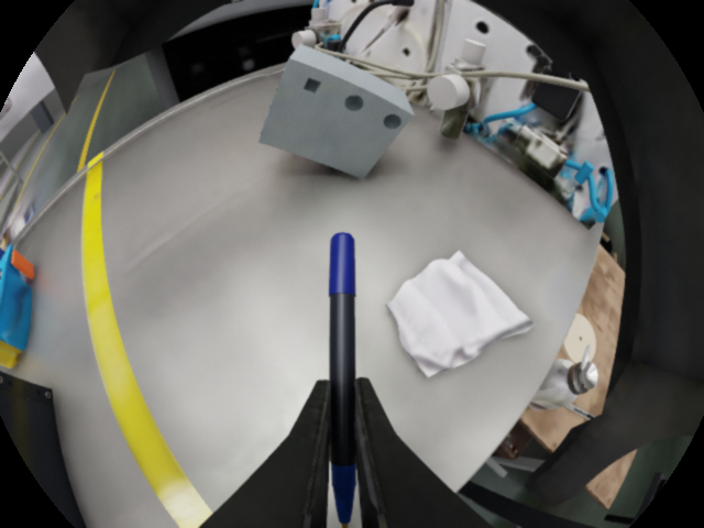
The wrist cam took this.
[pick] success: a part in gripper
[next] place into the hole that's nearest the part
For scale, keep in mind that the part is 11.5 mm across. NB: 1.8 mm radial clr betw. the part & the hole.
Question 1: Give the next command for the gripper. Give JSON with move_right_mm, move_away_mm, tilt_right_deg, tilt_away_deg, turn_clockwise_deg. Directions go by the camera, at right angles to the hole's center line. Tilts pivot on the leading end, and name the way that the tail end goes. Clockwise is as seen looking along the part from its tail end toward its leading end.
{"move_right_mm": 6.6, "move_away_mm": -3.3, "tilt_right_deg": 0, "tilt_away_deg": -9, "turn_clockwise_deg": 0}
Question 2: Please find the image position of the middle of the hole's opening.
(354, 103)
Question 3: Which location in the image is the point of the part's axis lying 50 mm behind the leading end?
(342, 348)
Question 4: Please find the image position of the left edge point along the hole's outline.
(344, 103)
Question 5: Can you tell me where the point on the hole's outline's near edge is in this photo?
(354, 94)
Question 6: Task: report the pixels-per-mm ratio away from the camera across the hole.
1.1
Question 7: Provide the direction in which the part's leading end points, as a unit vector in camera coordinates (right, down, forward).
[-0.01, -0.93, 0.37]
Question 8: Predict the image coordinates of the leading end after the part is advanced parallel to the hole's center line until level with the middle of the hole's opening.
(346, 106)
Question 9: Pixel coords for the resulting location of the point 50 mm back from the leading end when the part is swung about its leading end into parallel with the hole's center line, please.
(340, 346)
